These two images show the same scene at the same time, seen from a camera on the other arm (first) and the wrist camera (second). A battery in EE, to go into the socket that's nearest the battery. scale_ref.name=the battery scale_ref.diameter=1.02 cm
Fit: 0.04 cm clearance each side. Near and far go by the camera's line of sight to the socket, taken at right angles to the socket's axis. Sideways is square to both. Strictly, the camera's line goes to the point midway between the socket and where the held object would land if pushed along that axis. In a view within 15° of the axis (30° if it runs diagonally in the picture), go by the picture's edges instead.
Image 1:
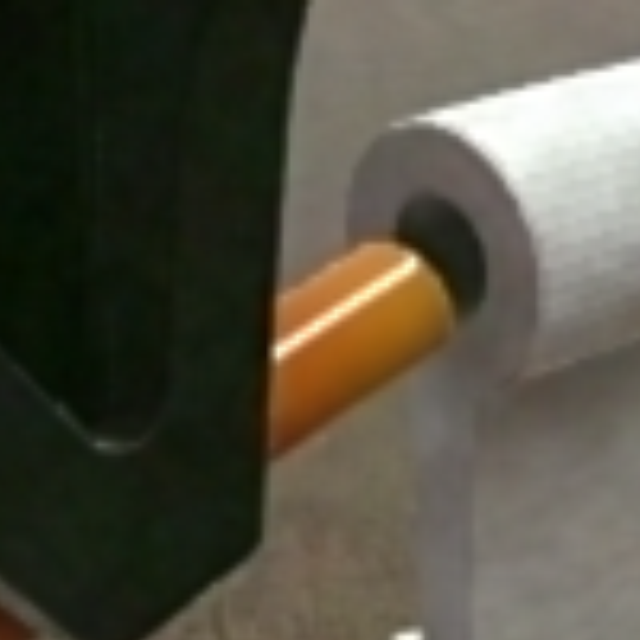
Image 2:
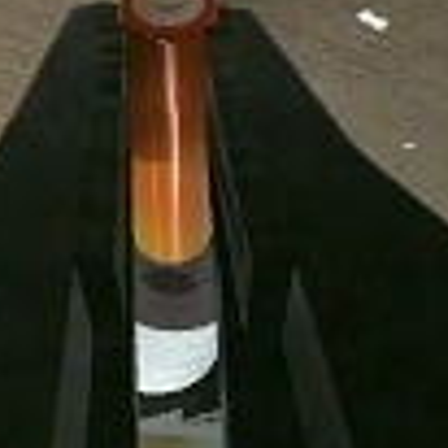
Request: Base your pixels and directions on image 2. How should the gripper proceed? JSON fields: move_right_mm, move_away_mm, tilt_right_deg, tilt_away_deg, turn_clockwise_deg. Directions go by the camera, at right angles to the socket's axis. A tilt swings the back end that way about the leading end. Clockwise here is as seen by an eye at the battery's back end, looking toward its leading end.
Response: {"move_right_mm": 0.8, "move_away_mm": -1.8, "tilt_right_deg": 6, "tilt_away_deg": -10, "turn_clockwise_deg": 0}
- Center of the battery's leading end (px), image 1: (407, 295)
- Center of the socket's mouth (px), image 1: (438, 259)
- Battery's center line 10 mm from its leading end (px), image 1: (309, 358)
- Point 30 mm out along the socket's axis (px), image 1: (94, 388)
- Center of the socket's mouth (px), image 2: (173, 256)
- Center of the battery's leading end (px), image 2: (171, 235)
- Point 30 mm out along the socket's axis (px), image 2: (194, 159)
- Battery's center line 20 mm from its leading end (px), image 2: (170, 145)
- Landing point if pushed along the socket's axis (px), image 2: (169, 244)
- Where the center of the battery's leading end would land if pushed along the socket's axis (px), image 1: (444, 282)
